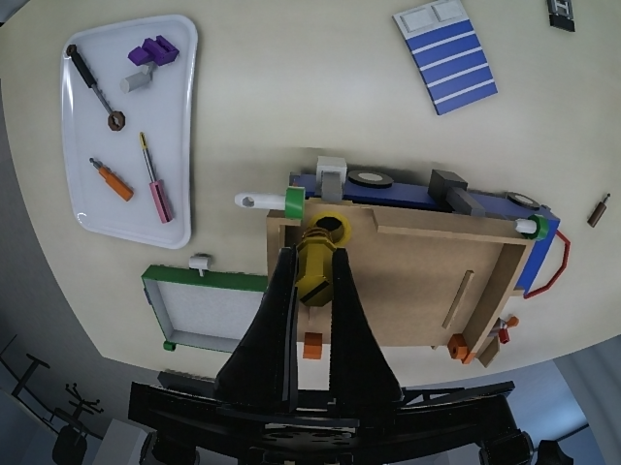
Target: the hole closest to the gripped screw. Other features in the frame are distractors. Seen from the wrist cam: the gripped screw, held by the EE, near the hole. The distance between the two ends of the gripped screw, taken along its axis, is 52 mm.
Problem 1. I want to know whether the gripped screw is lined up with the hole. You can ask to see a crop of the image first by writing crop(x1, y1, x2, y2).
crop(260, 190, 380, 310)
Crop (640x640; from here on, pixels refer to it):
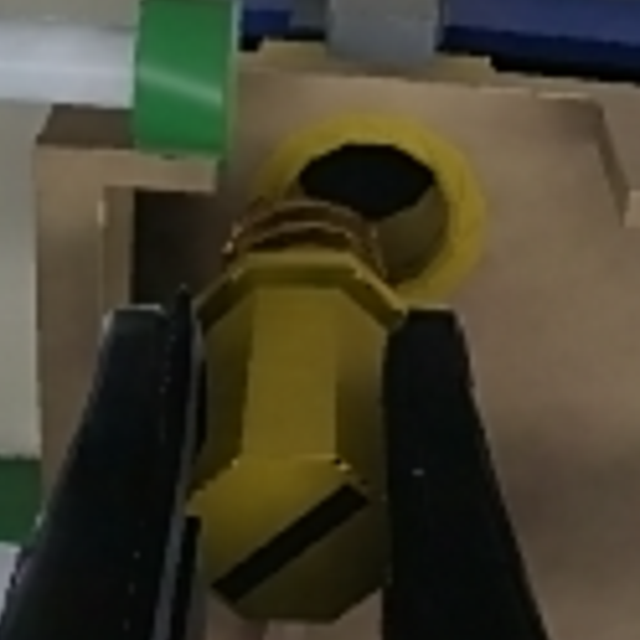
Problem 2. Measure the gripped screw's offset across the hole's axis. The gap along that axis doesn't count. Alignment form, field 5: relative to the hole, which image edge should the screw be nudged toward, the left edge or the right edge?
Right edge
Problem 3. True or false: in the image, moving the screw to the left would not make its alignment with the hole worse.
False
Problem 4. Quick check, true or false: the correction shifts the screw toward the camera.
True
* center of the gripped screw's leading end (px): x=304, y=251
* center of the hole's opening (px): x=365, y=223
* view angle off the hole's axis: 28°
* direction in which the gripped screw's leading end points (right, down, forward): [0.05, -0.47, 0.88]
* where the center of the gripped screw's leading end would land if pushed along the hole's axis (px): x=305, y=248
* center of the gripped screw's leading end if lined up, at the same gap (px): x=365, y=227
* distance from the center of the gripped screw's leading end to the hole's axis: 7.7 mm
